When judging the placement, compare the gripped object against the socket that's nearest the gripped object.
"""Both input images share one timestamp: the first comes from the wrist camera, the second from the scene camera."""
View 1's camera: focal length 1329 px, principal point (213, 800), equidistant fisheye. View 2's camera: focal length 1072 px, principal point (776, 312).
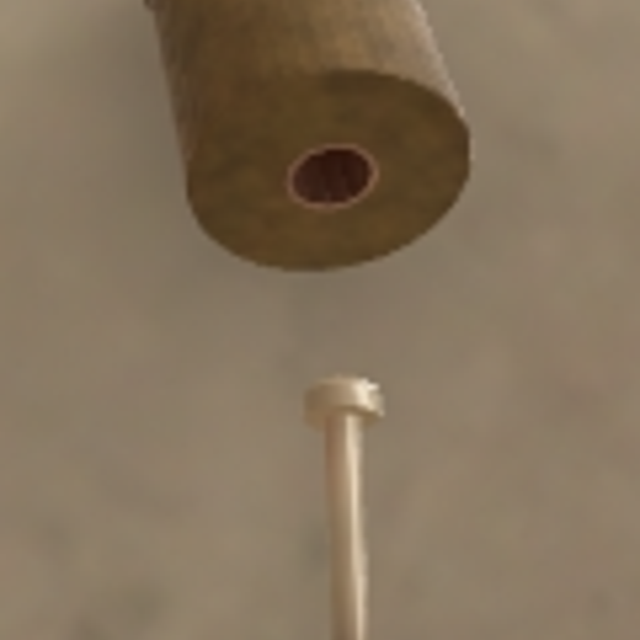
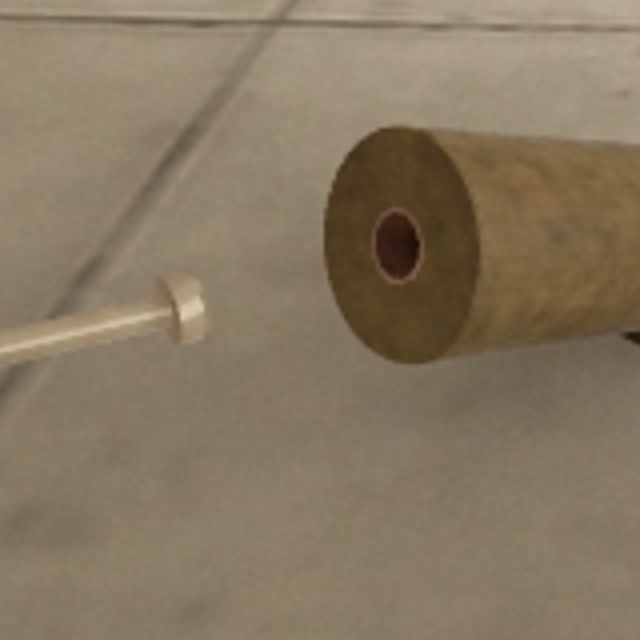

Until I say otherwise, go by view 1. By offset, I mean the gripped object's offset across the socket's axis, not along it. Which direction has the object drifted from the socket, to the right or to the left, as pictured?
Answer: It has drifted to the left.

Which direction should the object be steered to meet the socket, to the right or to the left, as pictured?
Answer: It should be steered to the right.

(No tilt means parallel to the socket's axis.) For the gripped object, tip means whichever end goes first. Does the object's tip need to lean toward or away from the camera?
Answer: It needs to lean away from the camera.

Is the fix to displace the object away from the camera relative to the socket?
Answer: No

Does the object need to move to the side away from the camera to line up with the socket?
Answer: No

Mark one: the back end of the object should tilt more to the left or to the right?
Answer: right

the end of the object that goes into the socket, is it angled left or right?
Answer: right
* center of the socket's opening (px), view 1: (332, 177)
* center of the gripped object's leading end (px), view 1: (340, 387)
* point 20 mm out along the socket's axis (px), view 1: (369, 314)
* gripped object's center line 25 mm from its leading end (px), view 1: (349, 623)
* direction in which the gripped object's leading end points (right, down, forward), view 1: [-0.01, -1.00, 0.09]
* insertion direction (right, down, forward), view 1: [-0.14, -0.93, 0.33]
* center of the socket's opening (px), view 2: (397, 246)
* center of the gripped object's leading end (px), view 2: (201, 303)
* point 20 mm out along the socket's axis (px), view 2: (252, 251)
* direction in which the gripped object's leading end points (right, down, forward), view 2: [0.69, -0.24, 0.68]
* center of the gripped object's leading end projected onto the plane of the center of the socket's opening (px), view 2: (369, 290)
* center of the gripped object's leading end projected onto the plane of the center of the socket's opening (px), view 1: (302, 229)

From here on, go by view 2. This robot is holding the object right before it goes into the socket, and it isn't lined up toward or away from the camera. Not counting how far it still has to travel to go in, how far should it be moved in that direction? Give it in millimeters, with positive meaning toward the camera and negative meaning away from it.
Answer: +6 mm

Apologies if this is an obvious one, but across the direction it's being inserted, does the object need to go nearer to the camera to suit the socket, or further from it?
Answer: nearer
